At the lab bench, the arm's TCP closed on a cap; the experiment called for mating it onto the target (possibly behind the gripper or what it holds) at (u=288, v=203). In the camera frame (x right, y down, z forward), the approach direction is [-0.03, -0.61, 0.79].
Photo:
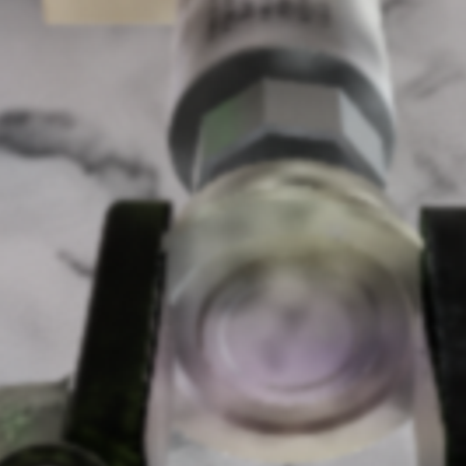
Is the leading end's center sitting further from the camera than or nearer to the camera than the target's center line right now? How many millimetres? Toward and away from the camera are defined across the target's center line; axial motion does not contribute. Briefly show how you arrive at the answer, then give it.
Leading end at [290, 267], target at [288, 203]
Gap along the axis ≈ 15.1 mm
Pushed straight on, it lands at [286, 185]
Its miss has a component of 17.5 px nearer to the camera
Scale that way ≈ 6.73 px/mm
Offset = 17.5 / 6.73 = 2.6 mm
=> 2.6 mm nearer

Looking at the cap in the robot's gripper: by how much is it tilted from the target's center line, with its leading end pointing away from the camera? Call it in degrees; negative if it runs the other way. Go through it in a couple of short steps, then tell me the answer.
If it were straight, the cap would be seen about 39° from end-on
It's seen about 36° from end-on
Its tail end leans 39 - 36 = 3° nearer to the camera, so its leading end points further from the camera
=> 3

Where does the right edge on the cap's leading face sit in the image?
[419, 263]

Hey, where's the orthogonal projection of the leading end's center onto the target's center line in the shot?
[291, 284]

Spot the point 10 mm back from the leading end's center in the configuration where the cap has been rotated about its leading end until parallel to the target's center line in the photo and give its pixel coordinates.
[292, 326]
